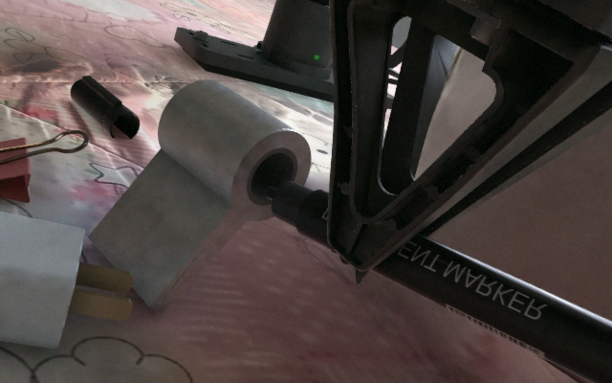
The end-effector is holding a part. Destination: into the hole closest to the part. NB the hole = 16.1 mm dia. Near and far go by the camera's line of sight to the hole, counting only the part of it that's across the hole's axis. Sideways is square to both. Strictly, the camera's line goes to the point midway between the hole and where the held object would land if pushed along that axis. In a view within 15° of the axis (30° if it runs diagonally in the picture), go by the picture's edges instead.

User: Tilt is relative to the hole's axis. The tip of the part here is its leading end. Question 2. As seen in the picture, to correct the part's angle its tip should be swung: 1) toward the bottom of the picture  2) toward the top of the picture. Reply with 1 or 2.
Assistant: 2

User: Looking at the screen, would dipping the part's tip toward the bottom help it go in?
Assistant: No

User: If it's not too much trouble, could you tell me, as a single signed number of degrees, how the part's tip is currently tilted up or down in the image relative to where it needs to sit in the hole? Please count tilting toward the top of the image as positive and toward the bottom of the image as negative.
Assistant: -9°

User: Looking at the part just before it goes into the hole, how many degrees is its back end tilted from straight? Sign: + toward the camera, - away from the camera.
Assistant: -2°

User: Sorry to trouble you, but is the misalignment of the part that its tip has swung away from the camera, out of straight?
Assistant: No

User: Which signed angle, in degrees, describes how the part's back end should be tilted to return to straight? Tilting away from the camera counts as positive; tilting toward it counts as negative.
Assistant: -2°

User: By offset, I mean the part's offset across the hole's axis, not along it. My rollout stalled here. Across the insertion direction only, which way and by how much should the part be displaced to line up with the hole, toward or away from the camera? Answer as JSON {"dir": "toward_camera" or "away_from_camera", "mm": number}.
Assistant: {"dir": "away_from_camera", "mm": 1.2}

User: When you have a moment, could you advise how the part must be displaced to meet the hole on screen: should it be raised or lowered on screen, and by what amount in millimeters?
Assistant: Raised, 4.4 mm

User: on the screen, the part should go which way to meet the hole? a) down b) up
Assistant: b

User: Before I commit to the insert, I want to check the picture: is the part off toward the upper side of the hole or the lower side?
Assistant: It's off toward the lower side in the picture.
